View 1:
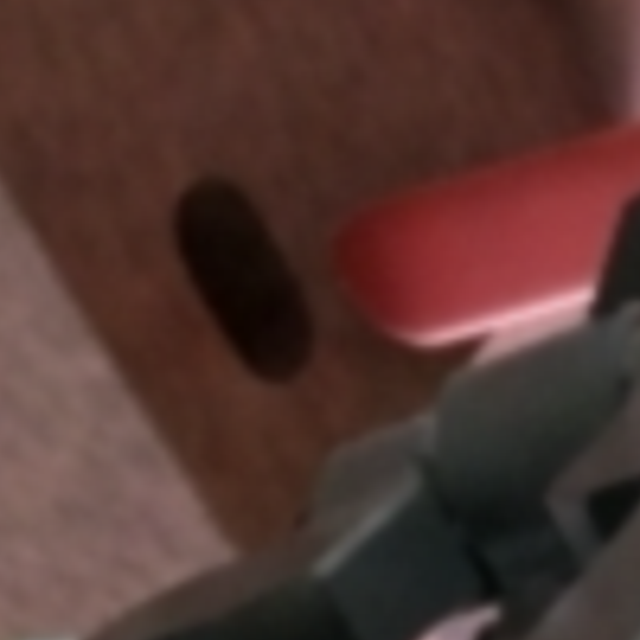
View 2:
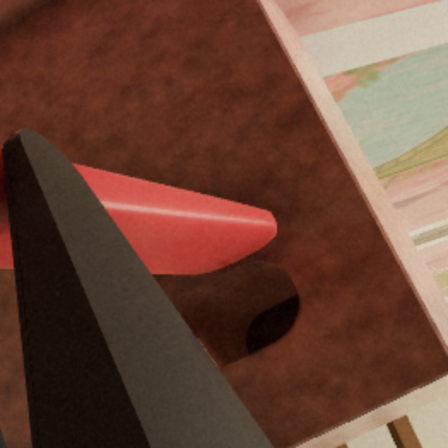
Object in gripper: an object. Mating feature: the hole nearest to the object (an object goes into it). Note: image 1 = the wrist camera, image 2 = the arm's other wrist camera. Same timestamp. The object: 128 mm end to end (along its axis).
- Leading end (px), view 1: (353, 288)
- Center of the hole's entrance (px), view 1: (245, 280)
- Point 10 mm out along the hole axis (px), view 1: (333, 261)
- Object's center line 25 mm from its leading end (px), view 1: (566, 227)
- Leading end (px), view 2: (243, 244)
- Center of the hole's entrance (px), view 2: (231, 315)
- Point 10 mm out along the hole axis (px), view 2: (208, 309)
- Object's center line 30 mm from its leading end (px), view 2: (151, 232)
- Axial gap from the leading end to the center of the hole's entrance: 4.1 mm
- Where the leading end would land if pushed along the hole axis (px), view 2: (251, 248)
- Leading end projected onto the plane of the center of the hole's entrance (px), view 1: (319, 296)

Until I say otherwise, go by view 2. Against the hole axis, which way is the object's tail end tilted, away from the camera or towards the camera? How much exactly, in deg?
Away, 1°

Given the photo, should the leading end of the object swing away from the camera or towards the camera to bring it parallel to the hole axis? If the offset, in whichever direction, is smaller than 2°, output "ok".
ok

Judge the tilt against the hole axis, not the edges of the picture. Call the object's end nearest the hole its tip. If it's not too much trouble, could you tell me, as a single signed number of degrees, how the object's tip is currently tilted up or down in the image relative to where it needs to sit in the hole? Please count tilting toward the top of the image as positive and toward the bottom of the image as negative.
+6°

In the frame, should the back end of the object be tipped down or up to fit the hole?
up

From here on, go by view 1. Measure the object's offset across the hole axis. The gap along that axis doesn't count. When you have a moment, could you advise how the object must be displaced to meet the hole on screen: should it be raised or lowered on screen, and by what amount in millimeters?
Raised, 2.7 mm

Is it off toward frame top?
No
